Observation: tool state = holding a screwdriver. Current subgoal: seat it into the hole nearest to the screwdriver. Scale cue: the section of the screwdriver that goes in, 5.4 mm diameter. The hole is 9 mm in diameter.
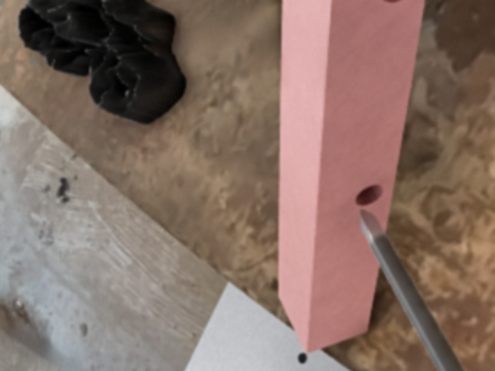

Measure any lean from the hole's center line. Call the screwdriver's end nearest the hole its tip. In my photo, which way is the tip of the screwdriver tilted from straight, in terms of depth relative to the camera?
Away from the camera

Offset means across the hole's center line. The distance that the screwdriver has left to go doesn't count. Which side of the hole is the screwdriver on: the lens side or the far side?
the lens side

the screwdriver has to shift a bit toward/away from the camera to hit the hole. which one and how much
away, 5.4 mm

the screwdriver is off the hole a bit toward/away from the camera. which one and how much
toward, 5.4 mm

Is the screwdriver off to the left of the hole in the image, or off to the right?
It's off to the left.

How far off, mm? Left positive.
4.1 mm

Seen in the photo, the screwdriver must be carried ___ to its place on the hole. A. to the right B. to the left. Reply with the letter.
A
